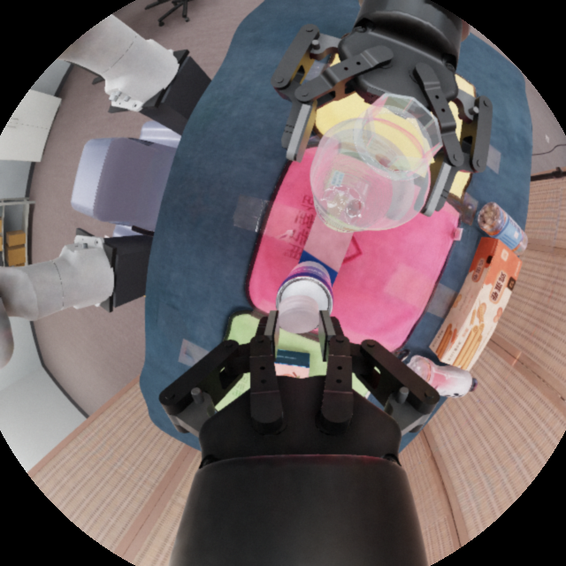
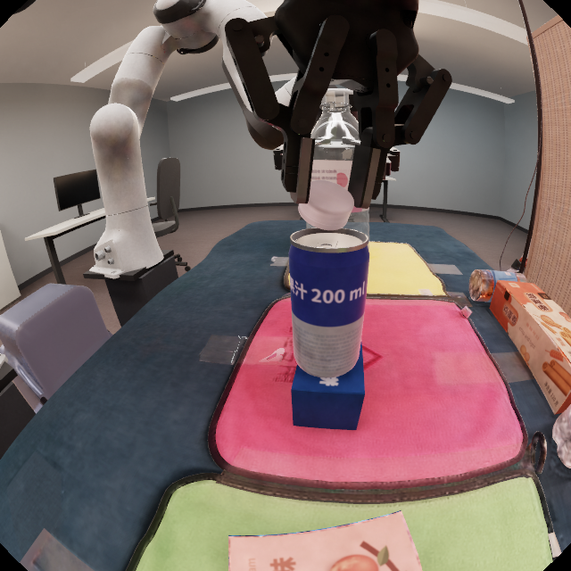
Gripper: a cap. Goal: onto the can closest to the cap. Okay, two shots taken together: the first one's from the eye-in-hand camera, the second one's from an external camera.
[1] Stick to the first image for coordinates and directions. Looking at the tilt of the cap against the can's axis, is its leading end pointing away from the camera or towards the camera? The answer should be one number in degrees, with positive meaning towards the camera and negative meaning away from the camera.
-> 30

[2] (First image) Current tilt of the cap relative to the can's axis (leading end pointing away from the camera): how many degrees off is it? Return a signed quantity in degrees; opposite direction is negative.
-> -30

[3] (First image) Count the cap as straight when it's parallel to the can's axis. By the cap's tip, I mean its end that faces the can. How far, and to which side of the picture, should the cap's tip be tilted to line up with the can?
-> 14° to the right

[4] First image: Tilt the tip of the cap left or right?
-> Right

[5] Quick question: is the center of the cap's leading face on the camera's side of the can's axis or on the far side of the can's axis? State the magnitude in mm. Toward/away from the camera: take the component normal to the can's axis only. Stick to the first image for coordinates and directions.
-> camera's side, 1.3 mm

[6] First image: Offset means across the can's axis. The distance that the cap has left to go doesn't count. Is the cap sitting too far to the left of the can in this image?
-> Yes

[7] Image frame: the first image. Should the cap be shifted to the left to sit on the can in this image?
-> No
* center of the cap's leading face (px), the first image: (298, 308)
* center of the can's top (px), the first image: (304, 303)
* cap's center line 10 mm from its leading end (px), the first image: (298, 318)
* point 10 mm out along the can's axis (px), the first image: (303, 307)
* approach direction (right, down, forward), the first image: [0.17, -0.22, 0.96]
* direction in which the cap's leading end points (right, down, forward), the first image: [0.01, -0.70, 0.71]
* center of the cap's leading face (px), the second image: (323, 212)
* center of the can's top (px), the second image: (329, 239)
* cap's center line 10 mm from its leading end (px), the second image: (327, 200)
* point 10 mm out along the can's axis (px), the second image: (329, 224)
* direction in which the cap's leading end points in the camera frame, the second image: [-0.17, 0.54, 0.82]
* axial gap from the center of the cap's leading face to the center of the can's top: 17.9 mm
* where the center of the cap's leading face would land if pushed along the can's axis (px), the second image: (323, 239)
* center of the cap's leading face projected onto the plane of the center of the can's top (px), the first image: (300, 301)

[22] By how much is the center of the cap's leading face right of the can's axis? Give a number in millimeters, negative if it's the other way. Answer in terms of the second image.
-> -3.9

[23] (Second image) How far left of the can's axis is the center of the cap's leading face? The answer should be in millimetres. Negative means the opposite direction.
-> 3.9
